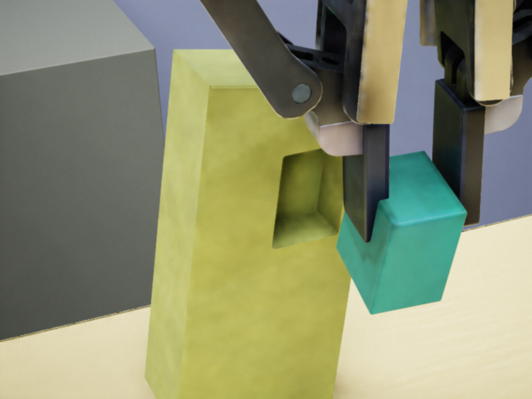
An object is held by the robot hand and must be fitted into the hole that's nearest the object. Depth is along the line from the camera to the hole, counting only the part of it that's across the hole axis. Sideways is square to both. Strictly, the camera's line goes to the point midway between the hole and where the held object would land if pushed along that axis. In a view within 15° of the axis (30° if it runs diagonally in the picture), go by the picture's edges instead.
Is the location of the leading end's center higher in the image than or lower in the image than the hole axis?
higher

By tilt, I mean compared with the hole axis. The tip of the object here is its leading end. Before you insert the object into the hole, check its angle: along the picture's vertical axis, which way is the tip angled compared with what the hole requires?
Up

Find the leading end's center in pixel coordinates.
(379, 199)

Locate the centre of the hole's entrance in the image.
(311, 196)

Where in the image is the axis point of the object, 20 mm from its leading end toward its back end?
(403, 237)

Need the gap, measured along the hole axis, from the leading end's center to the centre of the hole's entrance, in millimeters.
32 mm

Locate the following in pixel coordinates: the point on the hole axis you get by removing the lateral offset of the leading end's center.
(352, 238)

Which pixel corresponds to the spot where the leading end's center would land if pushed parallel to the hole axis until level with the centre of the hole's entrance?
(335, 159)

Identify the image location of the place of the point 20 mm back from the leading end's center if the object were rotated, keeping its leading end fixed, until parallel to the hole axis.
(409, 226)
